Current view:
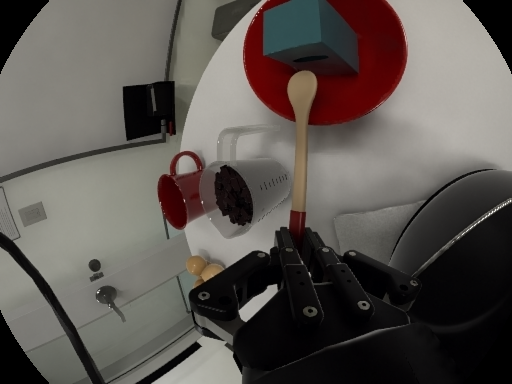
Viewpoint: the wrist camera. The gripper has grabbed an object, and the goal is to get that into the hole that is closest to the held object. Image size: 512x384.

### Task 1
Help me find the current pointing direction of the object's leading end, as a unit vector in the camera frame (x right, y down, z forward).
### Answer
[0.04, -0.99, -0.12]
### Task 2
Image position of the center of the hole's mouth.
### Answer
[309, 58]
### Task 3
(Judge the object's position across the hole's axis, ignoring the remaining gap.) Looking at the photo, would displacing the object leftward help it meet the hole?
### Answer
No
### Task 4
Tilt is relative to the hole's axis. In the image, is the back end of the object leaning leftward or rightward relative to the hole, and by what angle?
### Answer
Rightward, 2°
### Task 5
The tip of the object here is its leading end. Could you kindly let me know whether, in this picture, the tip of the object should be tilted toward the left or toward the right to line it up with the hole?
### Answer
The tip should be tilted toward the right.
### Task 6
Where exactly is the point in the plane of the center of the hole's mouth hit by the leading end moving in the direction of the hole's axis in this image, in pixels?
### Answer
[301, 60]
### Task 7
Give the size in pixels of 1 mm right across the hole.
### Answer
1.2
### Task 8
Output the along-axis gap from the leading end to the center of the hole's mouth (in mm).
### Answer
11.0 mm
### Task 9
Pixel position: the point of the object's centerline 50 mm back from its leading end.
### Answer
[302, 125]
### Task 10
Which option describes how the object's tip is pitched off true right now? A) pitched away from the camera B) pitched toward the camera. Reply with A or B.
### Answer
A
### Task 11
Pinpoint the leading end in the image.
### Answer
[301, 71]
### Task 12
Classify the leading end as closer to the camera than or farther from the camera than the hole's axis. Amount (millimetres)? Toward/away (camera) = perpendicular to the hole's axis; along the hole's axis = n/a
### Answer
Can't tell exactly from this view: probably between 3.0 mm farther and 14.0 mm farther. A closer look or another angle would help.
